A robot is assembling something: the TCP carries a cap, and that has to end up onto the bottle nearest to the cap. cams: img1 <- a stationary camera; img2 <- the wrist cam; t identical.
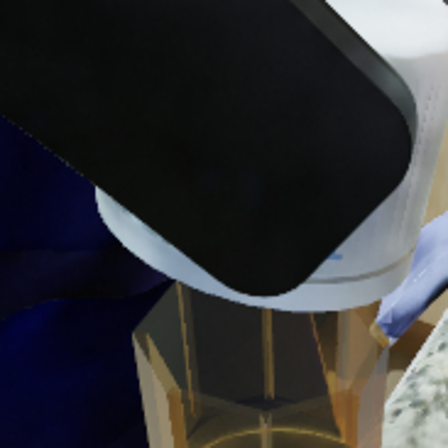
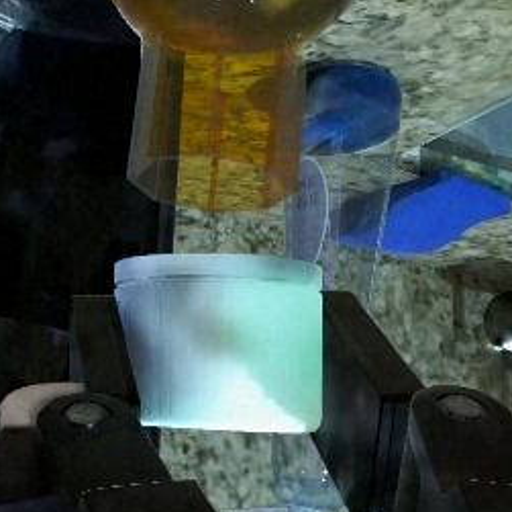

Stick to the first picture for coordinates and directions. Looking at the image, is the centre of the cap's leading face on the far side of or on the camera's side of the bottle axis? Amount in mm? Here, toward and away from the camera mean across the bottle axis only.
far side, 2.3 mm

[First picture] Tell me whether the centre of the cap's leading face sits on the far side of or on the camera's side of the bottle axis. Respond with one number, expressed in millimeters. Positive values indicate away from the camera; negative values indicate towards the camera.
2.3

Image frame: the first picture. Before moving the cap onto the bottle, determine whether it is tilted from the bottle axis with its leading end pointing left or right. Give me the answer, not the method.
left

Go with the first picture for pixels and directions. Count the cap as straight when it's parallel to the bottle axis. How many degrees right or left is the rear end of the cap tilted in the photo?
9° right.

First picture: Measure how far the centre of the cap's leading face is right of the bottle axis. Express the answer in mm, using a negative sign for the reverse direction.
0.2

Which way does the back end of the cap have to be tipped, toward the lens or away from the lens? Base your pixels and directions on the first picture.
Toward the lens

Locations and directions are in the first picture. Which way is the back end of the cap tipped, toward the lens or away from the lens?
Away from the lens
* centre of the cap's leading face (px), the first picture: (263, 220)
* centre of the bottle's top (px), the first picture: (265, 336)
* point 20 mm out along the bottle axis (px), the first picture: (259, 175)
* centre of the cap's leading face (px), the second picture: (216, 266)
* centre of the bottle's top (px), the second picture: (209, 184)
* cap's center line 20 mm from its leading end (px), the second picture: (213, 396)
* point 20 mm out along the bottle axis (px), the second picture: (197, 306)
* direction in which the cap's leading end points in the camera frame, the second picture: [0.05, -0.99, 0.14]
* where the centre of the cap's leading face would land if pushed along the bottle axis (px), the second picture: (224, 186)
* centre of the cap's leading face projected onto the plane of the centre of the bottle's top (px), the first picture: (266, 322)

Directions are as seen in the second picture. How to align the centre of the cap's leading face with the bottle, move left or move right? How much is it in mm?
left, 2.3 mm

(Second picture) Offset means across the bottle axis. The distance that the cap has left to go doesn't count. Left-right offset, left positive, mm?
-2.3 mm
